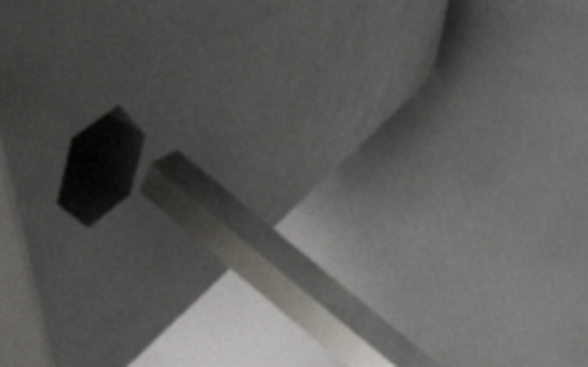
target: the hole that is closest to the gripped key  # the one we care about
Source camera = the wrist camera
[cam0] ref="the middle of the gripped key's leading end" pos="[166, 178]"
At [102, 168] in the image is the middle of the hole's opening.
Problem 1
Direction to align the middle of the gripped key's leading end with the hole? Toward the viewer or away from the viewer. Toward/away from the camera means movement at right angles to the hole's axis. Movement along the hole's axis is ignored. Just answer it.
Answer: away
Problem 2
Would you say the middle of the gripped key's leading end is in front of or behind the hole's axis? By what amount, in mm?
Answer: in front, 1.9 mm
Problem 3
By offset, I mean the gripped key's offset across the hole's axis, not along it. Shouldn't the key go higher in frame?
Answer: No
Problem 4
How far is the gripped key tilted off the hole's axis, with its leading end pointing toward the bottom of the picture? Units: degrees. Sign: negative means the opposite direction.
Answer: -8.5
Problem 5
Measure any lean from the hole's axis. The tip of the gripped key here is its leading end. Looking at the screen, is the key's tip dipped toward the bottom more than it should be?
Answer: No
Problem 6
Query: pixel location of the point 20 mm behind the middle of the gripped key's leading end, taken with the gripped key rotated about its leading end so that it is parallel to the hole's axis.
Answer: [382, 304]
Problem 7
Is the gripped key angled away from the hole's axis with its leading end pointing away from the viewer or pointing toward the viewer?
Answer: away
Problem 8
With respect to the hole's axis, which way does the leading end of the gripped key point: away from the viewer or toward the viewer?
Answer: away
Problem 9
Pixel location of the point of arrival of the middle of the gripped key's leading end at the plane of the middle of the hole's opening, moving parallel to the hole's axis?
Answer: [102, 140]
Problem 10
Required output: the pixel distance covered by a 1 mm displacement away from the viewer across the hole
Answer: 7.0
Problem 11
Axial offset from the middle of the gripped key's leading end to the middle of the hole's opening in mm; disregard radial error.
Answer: 6.0 mm
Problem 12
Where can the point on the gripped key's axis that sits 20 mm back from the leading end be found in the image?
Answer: [348, 329]
